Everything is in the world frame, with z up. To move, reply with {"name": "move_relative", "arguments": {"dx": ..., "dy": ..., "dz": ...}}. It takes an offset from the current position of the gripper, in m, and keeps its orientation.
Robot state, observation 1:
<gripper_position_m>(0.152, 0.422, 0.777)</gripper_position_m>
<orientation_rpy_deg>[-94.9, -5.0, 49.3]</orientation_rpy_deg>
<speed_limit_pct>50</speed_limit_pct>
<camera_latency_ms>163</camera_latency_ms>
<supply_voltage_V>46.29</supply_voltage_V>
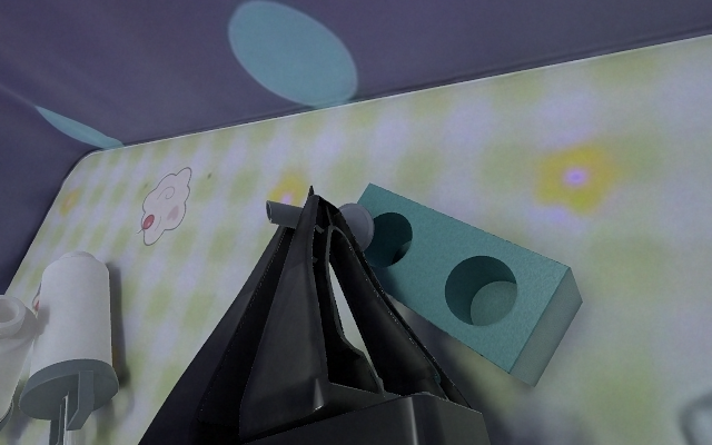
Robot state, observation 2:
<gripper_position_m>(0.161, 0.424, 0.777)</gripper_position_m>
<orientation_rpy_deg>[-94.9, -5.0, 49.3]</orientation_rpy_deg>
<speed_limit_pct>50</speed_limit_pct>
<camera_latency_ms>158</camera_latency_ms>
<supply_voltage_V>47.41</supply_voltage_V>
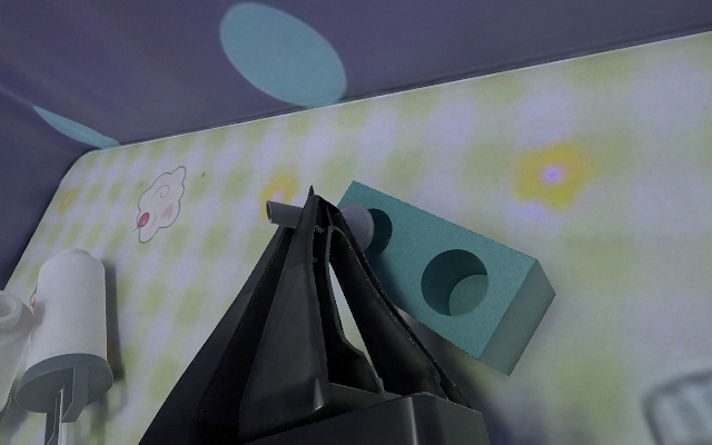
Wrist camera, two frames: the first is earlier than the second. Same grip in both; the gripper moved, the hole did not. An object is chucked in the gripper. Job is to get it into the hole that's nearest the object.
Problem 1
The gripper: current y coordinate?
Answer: 0.424

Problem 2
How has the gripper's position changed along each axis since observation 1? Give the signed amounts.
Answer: (0.009, 0.002, 0.000)

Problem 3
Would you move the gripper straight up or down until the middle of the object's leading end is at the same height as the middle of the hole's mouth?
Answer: {"name": "move_relative", "arguments": {"dx": 0.000, "dy": 0.000, "dz": -0.010}}
